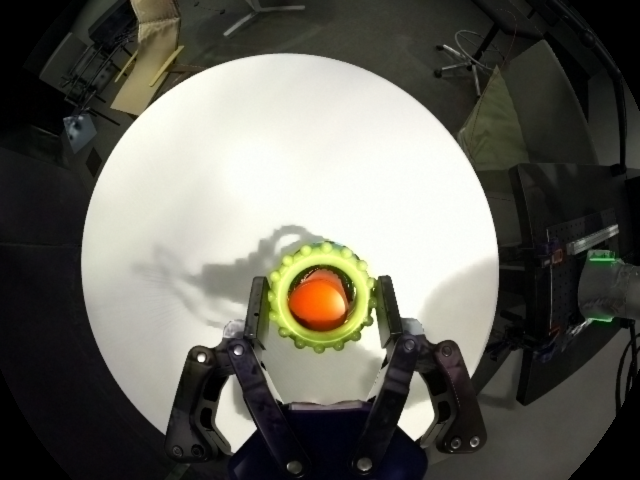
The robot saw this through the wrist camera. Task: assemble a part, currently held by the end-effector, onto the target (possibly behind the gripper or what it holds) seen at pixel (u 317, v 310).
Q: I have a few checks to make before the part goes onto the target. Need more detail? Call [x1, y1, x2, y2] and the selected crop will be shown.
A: [260, 230, 400, 370]
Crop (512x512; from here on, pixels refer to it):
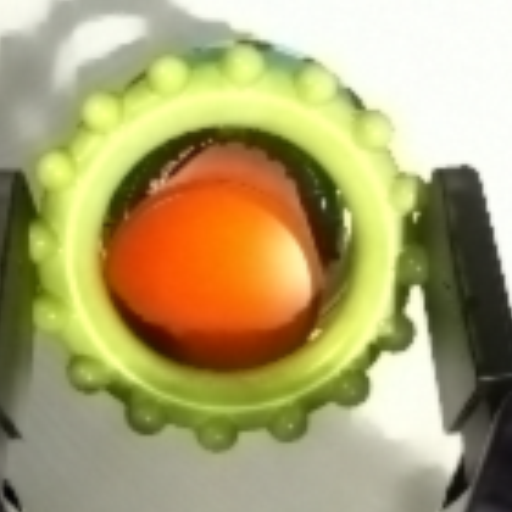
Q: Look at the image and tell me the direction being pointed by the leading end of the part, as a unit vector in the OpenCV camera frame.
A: [-0.03, 0.06, 1.00]
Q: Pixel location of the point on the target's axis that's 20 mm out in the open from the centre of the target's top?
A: (200, 324)
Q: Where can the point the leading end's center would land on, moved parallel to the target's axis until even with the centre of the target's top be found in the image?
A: (227, 241)
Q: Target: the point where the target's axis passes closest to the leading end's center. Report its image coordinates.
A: (208, 298)
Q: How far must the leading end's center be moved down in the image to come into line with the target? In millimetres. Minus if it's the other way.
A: 9.5
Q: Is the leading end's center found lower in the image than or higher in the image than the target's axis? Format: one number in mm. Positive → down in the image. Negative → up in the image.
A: -9.5
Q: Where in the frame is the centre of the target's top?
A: (209, 293)
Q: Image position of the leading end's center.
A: (226, 245)
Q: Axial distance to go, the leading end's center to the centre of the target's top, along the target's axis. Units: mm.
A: Hard to tell from nearly end-on: roughly 1 to 18 mm. A look from the side would help.
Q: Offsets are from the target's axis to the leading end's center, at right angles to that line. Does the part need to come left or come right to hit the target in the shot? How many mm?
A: Left, 3.0 mm
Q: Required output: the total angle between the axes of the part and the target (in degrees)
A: 5°
